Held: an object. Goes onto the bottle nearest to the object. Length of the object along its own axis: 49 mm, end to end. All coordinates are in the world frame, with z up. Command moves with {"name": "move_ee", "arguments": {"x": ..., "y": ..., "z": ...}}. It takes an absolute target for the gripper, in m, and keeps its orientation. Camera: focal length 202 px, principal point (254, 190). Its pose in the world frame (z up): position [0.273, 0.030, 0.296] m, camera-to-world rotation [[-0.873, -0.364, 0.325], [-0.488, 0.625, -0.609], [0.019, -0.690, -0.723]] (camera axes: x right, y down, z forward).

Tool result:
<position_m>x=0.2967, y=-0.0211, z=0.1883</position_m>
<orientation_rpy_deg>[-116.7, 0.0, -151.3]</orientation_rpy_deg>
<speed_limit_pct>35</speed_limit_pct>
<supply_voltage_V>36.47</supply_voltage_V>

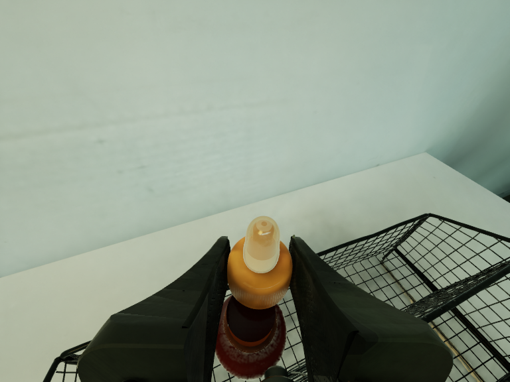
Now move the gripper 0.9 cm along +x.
{"name": "move_ee", "arguments": {"x": 0.3057, "y": -0.0211, "z": 0.1883}}

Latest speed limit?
35%
